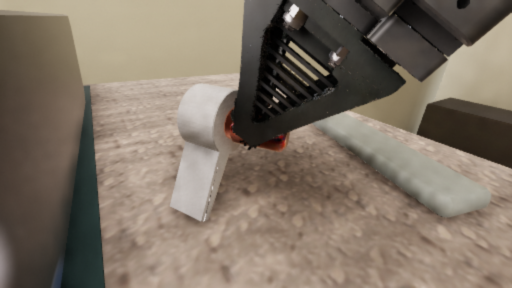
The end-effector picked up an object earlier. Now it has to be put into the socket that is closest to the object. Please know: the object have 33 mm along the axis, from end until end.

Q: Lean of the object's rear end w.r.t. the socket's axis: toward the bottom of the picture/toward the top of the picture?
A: up
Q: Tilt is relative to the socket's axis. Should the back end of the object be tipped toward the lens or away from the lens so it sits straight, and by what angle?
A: Toward the lens, 8°
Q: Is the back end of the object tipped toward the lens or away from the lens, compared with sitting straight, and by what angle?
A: Away from the lens, 8°
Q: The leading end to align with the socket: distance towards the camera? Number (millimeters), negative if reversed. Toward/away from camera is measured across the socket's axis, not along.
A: 0
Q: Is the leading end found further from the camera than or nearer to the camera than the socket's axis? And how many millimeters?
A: 0 mm
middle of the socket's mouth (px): (233, 123)
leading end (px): (233, 129)
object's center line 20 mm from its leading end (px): (265, 135)
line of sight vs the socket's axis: 59 degrees
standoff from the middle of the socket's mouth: 1 mm
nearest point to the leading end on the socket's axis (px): (234, 123)
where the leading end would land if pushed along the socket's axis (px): (232, 129)
